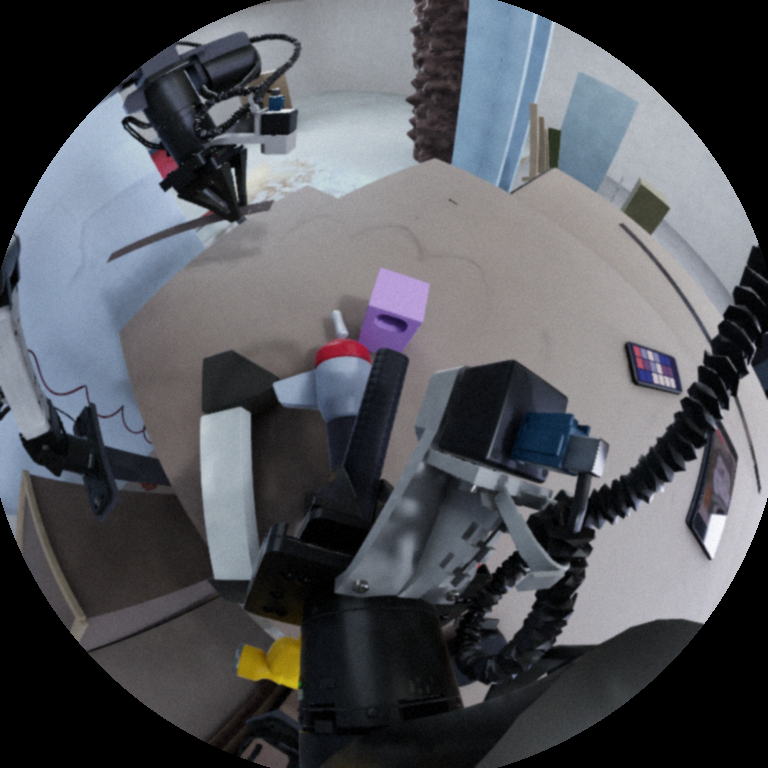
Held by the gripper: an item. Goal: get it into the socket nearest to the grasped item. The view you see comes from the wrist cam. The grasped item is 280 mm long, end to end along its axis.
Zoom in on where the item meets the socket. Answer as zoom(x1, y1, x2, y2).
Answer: zoom(290, 270, 500, 480)
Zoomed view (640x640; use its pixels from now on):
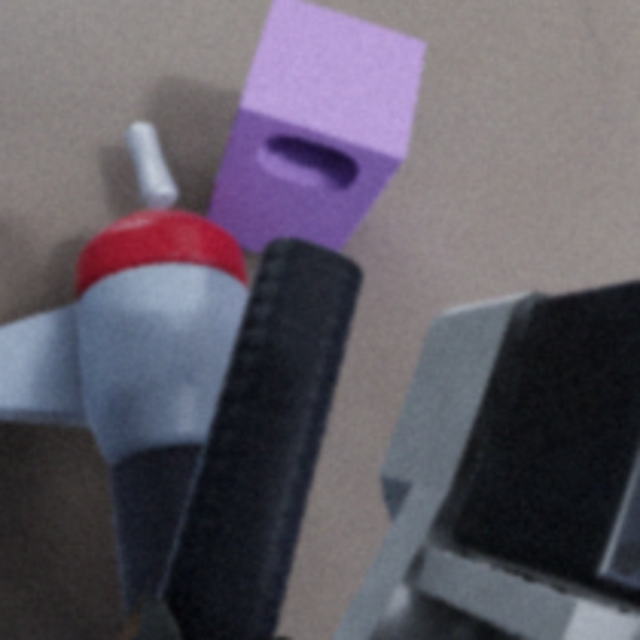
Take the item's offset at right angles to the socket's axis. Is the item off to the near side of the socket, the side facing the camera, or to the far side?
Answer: near
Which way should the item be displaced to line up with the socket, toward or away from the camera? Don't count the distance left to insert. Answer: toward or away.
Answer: away
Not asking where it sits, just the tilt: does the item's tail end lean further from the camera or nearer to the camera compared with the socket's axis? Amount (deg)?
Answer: Nearer, 10 degrees
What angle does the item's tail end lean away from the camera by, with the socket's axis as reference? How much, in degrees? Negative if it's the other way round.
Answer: -10
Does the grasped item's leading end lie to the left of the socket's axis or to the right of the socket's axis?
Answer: Right
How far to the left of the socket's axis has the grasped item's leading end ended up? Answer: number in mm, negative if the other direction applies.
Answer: -8.1
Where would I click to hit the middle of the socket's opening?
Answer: (307, 164)
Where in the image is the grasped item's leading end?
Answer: (312, 263)
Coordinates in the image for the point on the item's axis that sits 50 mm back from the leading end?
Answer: (269, 422)
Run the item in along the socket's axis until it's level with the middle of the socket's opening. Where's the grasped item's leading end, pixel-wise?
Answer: (337, 156)
